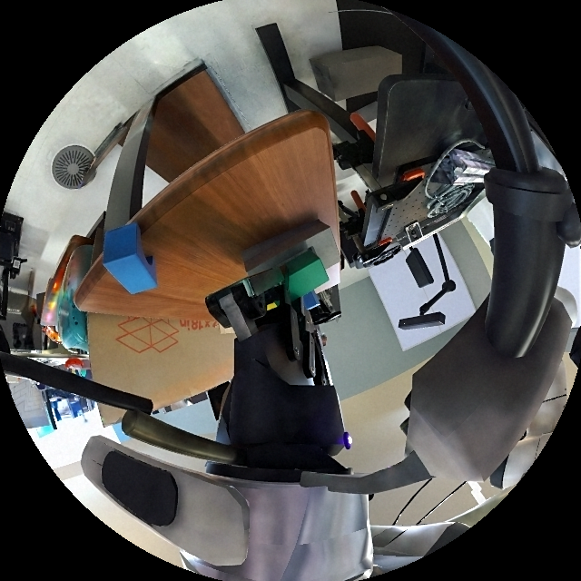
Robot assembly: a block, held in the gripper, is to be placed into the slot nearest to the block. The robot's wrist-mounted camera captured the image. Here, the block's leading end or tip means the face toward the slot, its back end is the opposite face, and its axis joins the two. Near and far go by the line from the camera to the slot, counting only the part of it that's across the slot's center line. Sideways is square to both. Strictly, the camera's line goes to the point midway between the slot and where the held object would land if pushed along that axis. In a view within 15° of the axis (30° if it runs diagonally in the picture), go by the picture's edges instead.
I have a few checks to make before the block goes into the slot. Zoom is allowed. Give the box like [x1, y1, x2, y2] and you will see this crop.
[240, 220, 340, 320]
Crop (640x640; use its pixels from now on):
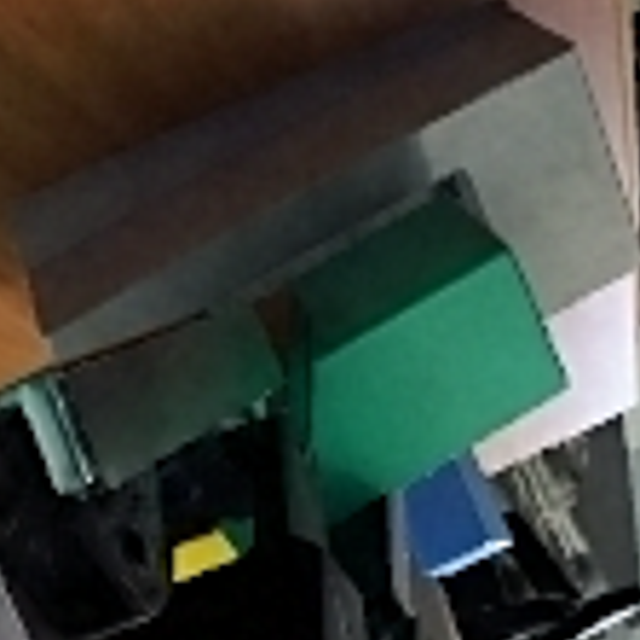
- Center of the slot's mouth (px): [341, 319]
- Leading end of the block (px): [329, 342]
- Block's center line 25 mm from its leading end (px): [371, 407]
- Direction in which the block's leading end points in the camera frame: [-0.26, -0.47, 0.85]
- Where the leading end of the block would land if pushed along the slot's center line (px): [323, 333]
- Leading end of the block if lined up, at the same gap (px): [348, 328]

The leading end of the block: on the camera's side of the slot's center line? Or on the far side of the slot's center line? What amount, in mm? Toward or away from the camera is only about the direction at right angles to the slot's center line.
0 mm

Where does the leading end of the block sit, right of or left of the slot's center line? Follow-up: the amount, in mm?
Left, 4 mm

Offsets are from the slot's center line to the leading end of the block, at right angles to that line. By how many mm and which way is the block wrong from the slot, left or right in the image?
4 mm left

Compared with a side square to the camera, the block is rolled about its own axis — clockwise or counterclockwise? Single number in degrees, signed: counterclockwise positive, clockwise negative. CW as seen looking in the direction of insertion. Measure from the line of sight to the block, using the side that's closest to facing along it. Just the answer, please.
-3

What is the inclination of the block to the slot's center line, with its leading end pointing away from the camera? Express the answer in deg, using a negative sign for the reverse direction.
4

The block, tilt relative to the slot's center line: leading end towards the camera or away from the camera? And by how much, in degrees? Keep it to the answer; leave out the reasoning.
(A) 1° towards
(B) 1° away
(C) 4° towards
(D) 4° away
D

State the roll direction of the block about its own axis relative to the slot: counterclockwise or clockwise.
Counterclockwise

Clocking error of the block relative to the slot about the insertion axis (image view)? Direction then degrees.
CCW 2 deg
